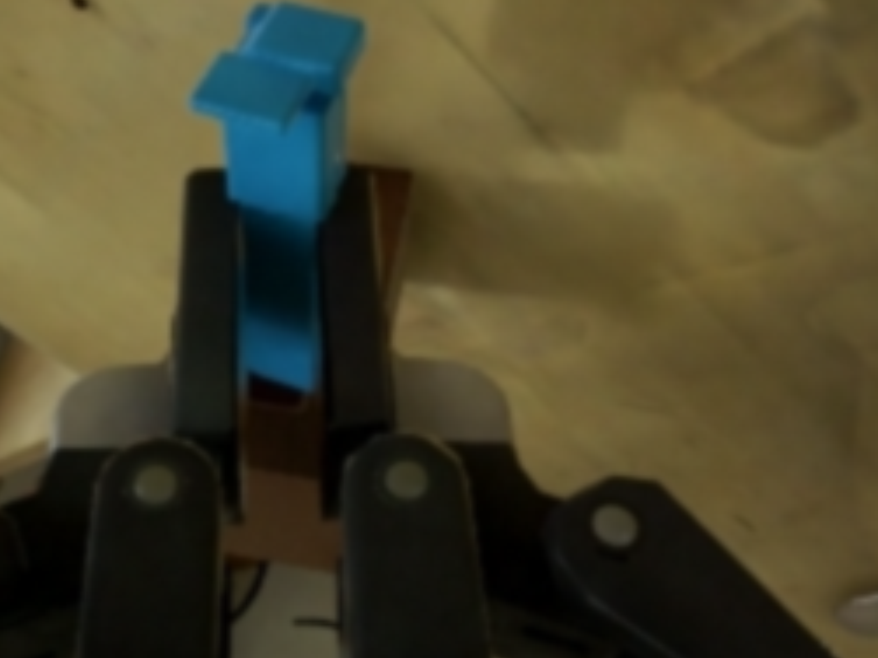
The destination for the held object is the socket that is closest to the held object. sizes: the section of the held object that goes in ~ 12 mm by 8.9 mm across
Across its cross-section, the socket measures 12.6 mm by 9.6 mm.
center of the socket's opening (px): (264, 374)
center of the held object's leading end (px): (294, 360)
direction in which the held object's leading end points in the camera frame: [0.03, 0.58, 0.81]
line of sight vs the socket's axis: 34 deg
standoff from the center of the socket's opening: 7 mm
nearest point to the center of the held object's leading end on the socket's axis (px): (262, 346)
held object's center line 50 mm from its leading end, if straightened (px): (281, 93)

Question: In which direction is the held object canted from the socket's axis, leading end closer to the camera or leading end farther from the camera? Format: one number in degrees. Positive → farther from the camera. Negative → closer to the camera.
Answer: 0

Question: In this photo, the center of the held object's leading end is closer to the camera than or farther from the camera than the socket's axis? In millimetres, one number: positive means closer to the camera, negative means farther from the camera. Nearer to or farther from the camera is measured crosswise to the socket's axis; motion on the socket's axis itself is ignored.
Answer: 3

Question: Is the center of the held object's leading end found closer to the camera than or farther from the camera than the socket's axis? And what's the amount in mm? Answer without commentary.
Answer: closer, 3 mm

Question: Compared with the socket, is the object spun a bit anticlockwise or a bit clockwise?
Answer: clockwise

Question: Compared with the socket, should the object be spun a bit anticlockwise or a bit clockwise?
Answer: anticlockwise

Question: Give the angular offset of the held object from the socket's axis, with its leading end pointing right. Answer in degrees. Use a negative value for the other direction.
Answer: 0

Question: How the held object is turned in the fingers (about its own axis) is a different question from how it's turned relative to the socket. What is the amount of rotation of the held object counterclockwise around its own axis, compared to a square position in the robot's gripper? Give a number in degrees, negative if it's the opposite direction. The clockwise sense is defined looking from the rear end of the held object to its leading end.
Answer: -23
